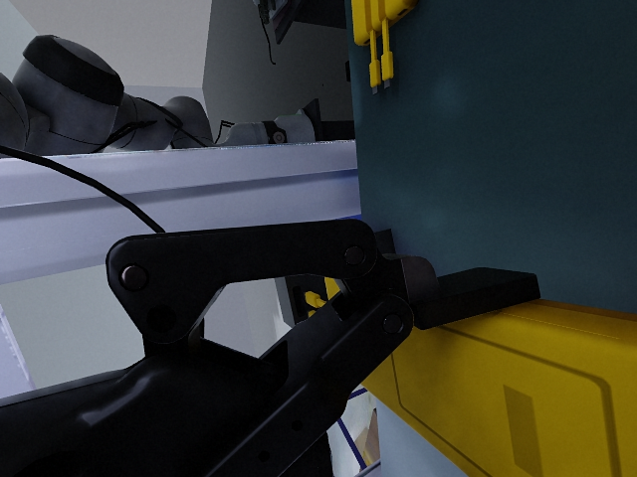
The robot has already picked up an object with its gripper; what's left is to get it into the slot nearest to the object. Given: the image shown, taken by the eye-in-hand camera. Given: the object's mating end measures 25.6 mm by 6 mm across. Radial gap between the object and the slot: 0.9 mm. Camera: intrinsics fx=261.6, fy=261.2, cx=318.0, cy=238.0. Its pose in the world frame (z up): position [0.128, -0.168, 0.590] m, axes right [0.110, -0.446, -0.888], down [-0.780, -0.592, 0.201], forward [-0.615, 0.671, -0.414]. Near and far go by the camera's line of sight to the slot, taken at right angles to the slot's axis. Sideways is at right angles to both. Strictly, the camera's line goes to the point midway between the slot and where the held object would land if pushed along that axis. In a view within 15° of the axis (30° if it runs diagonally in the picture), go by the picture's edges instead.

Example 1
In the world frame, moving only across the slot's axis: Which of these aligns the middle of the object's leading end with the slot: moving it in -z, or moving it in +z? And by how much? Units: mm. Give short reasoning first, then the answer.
Move down in the image ≈ 0.1 mm, along [-0.58, -0.50, 0.64]
Move away from the camera ≈ -3.0 mm, along [-0.49, -0.42, -0.76]
z: 0.1 × 0.64 + -3.0 × -0.76 = 2.3 mm
Answer: +z, 2.3 mm

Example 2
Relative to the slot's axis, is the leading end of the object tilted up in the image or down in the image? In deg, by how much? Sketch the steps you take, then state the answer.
Leading end at (307, 305)
50 mm back along its center line: (335, 320)
If it were straight, that would be at (334, 318)
The difference has a component of 1.8 px down in the image
At about 1.54 px/mm, that's 1.8 / 1.54 = 1.2 mm
Its rear end leans asin(1.2 / 50) = 1° that way, so its leading end points up in the image
Answer: up, 1°

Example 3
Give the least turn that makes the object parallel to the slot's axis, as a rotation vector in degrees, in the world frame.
[0, 0, 2]

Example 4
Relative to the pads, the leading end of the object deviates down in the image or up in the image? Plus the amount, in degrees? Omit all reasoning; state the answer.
up, 1°

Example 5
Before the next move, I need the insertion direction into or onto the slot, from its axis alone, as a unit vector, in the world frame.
[-0.65, 0.76, 0.00]

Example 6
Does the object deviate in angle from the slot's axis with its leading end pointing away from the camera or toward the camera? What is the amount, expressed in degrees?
toward, 1°

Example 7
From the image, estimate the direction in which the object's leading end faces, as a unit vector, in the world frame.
[-0.63, 0.78, 0.00]
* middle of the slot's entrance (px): (299, 301)
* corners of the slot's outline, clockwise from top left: (291, 287), (299, 285), (306, 314), (298, 317)
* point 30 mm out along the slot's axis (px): (312, 307)
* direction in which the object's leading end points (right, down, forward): [-0.42, 0.03, 0.91]
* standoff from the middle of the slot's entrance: 12.2 mm
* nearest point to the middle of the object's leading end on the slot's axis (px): (304, 303)
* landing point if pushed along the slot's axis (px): (302, 302)
